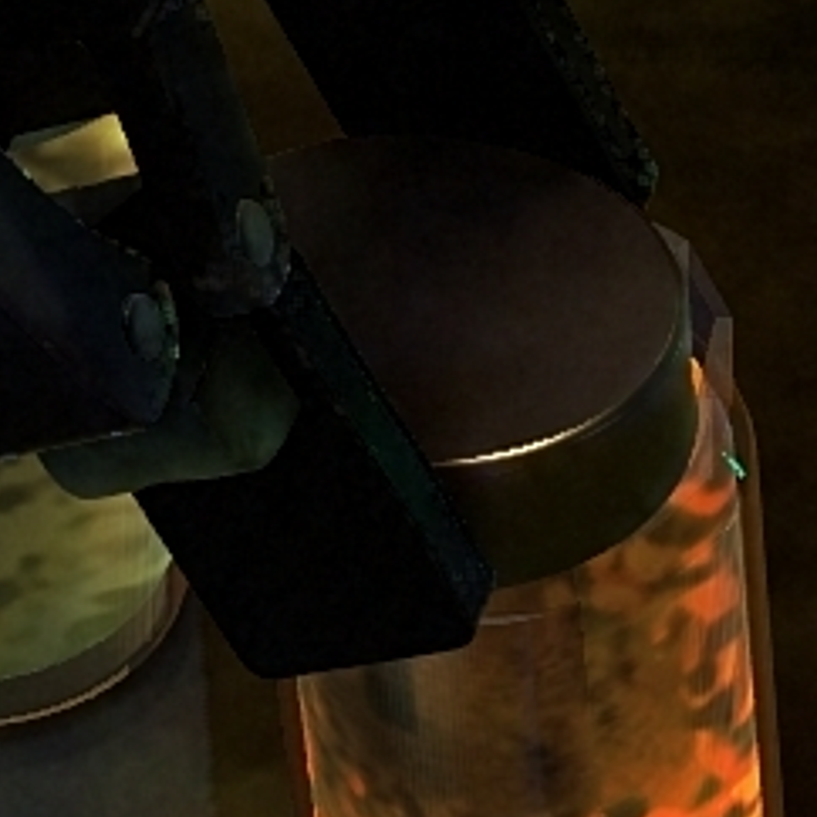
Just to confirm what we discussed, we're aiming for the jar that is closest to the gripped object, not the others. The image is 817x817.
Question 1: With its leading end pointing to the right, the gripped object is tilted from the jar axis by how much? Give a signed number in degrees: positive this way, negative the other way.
-1.0
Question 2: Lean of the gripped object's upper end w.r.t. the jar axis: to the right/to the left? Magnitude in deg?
right, 1.0°
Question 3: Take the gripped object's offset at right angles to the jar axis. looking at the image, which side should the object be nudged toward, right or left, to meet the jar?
right
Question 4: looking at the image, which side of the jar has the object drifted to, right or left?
left
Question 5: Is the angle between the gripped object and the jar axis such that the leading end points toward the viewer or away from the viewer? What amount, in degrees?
toward, 3.0°
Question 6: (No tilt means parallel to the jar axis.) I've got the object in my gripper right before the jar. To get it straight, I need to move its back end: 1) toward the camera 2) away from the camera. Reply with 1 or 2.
1
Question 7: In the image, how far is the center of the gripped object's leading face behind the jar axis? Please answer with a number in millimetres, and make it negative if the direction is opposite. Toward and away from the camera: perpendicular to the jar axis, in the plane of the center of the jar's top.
-13.7
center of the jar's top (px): (492, 331)
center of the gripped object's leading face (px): (417, 416)
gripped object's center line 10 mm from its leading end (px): (417, 321)
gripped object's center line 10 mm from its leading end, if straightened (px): (415, 325)
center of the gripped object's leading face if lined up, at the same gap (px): (492, 303)
